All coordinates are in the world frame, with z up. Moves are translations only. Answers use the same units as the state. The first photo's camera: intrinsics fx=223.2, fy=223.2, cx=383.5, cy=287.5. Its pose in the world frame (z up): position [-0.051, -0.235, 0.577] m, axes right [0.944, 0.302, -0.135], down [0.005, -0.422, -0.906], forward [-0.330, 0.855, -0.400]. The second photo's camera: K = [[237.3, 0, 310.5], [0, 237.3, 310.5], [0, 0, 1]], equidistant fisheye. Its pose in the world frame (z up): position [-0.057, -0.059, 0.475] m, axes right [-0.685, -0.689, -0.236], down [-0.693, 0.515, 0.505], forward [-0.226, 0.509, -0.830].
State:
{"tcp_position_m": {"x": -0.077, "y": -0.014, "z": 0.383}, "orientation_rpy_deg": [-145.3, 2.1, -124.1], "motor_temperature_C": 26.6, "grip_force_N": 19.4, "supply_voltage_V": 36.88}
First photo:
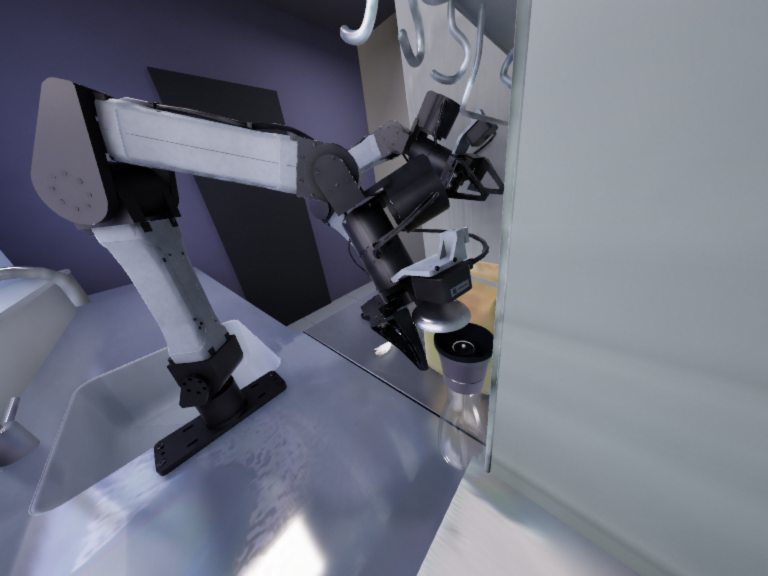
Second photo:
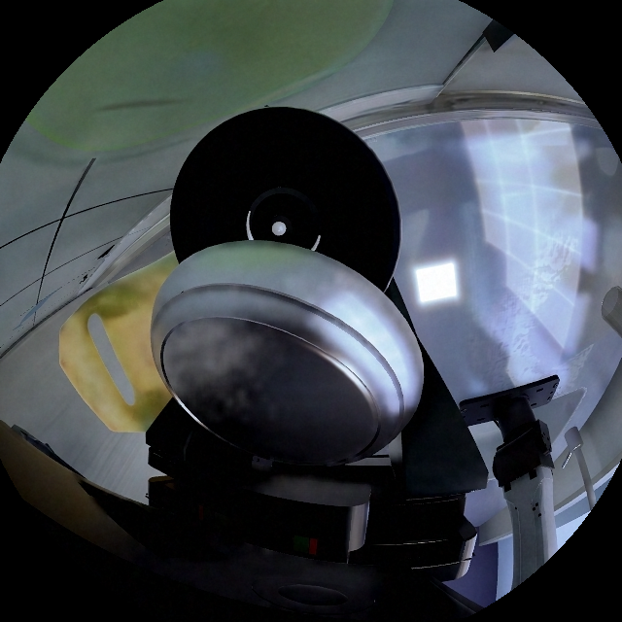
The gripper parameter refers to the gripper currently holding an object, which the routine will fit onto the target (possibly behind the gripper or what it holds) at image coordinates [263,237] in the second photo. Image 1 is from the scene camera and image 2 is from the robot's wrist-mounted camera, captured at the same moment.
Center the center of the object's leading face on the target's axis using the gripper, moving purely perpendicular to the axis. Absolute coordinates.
{"x": -0.053, "y": -0.028, "z": 0.383}

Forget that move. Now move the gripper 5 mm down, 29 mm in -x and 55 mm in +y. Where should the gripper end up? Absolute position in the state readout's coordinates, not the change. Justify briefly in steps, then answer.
Now at {"x": -0.077, "y": -0.014, "z": 0.383}
Move by {"x": -0.029, "y": 0.055, "z": -0.005}
x: -0.077 - 0.029 = -0.106
y: -0.014 + 0.055 = 0.041
z: 0.383 - 0.005 = 0.378
=> {"x": -0.106, "y": 0.041, "z": 0.378}
